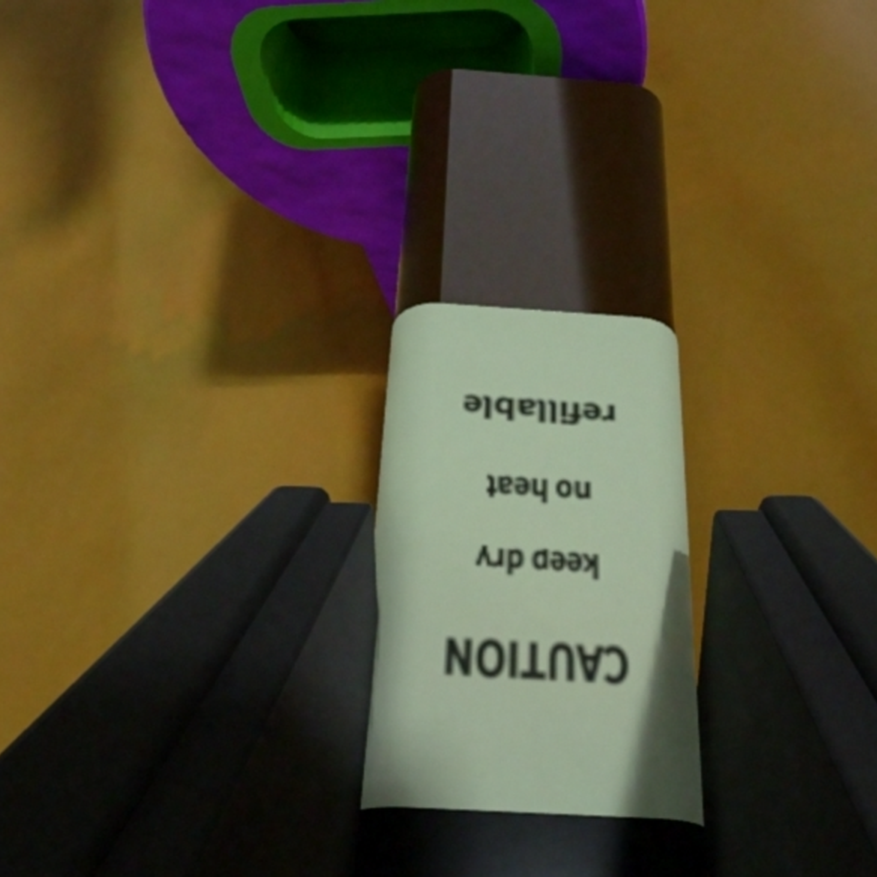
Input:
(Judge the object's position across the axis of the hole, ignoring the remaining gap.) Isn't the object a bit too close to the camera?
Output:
Yes
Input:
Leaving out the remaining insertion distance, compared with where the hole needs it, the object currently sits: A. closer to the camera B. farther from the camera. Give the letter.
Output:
A
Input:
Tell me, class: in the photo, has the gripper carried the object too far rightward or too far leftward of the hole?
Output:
It has carried it too far rightward.
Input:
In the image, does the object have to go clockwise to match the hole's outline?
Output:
No.
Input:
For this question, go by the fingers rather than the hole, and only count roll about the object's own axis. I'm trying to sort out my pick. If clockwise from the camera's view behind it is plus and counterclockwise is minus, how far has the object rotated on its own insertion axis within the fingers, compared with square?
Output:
6°
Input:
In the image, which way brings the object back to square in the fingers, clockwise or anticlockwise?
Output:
anticlockwise
